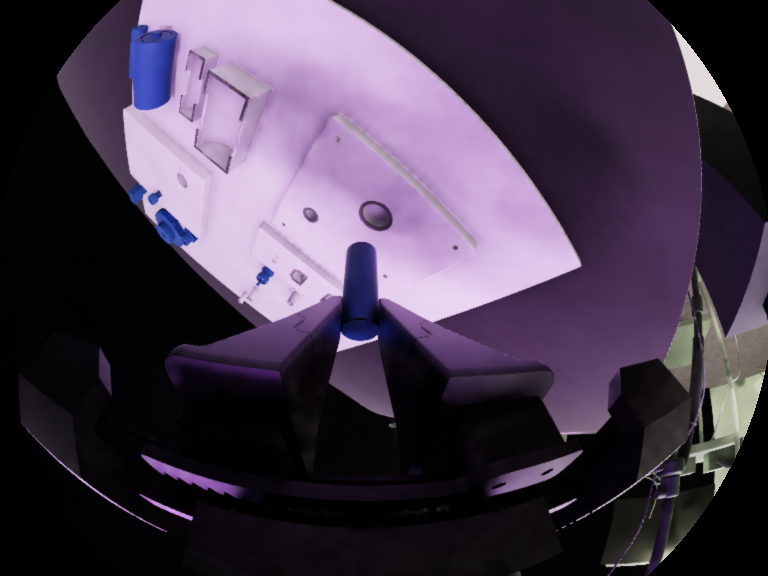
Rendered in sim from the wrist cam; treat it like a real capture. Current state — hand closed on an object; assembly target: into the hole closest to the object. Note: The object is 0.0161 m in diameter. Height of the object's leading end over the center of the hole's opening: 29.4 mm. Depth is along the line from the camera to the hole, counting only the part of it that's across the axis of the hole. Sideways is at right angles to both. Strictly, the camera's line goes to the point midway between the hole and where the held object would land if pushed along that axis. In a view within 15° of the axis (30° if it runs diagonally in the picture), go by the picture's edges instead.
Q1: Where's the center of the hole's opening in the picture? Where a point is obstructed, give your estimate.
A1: [375, 216]
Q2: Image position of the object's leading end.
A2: [361, 253]
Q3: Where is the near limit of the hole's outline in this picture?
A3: [381, 206]
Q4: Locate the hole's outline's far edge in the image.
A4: [369, 224]
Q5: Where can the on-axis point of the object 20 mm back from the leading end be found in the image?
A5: [360, 279]
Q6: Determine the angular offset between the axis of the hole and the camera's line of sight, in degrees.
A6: 41.6
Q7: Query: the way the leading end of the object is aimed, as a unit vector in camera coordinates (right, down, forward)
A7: [-0.04, -0.72, 0.69]
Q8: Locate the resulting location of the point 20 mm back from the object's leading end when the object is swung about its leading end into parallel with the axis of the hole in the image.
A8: [345, 280]
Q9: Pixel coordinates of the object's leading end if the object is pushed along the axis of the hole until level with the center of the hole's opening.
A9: [381, 221]
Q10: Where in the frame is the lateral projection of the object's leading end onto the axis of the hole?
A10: [354, 247]
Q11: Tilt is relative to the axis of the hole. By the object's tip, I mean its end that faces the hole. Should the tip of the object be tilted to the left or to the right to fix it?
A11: The tip should be tilted to the right.
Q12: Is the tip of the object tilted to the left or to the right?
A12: The tip is tilted to the left.
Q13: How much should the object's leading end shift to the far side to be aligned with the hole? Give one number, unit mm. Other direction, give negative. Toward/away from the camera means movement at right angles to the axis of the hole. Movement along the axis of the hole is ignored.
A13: -1.1
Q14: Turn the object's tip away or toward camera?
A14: toward
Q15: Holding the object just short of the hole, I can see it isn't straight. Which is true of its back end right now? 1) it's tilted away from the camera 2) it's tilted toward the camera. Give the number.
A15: 2
